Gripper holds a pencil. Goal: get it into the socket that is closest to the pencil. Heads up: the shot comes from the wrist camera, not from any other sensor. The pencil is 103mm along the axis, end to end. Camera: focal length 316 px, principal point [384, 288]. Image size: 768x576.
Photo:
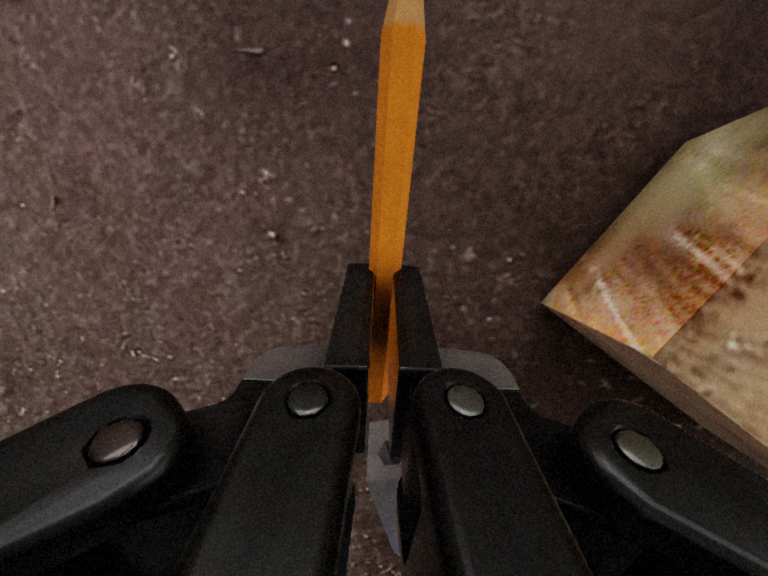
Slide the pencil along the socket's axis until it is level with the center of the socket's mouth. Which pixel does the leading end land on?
[390, 445]
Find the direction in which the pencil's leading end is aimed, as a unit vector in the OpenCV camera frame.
[-0.07, 0.87, 0.49]
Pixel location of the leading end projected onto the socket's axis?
[375, 399]
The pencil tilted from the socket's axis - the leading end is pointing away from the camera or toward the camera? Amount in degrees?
Away, 4°
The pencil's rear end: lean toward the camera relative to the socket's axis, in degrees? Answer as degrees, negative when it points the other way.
4
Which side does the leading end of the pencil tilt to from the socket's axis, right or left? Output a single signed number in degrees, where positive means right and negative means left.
-15
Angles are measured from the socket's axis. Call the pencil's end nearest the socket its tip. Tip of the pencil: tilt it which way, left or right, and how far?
15° to the right
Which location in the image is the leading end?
[375, 393]
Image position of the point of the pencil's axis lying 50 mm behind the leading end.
[387, 240]
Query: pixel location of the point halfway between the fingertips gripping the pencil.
[382, 298]
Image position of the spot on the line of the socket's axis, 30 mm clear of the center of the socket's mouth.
[372, 389]
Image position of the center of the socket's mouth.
[391, 452]
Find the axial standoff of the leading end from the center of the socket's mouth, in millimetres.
25.9 mm
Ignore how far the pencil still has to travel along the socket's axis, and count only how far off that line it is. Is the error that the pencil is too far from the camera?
Yes
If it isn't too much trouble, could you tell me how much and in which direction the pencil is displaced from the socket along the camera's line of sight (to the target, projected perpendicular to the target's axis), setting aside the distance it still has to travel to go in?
2.3 mm away from the camera
